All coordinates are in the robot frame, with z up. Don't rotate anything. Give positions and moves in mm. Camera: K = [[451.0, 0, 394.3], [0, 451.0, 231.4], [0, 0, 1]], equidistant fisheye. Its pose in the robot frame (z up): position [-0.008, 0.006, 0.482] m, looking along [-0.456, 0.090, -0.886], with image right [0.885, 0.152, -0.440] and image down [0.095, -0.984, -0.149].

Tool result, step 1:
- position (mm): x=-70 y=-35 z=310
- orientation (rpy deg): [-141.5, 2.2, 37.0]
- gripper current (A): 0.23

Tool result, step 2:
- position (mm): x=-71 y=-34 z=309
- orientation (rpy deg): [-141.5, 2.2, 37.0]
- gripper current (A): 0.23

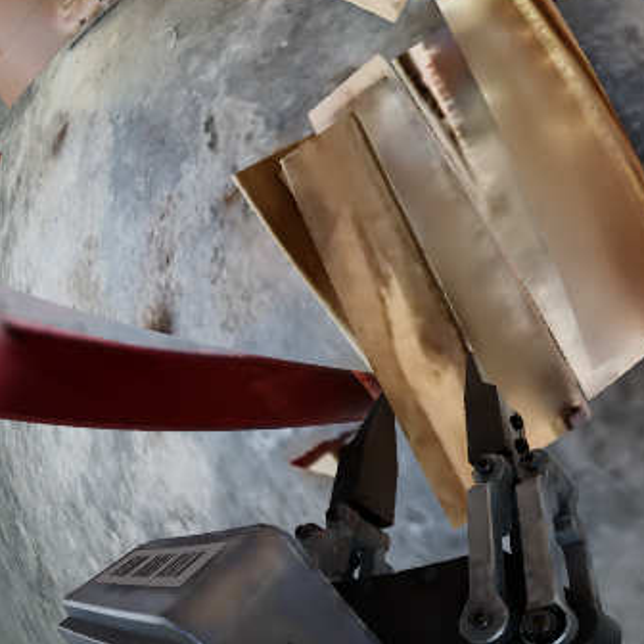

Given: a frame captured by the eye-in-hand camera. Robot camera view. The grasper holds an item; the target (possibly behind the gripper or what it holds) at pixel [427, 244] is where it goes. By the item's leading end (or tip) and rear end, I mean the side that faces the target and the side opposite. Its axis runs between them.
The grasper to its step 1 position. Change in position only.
x=1 y=-1 z=1
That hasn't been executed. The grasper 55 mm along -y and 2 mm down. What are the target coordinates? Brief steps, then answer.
Now at x=-71 y=-34 z=309
Move by x=0 y=-55 z=-2
x: -71 + 0 = -71
y: -34 - 55 = -89
z: 309 - 2 = 307
=> x=-71 y=-89 z=307
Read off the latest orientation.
[-141.5, 2.2, 37.0]
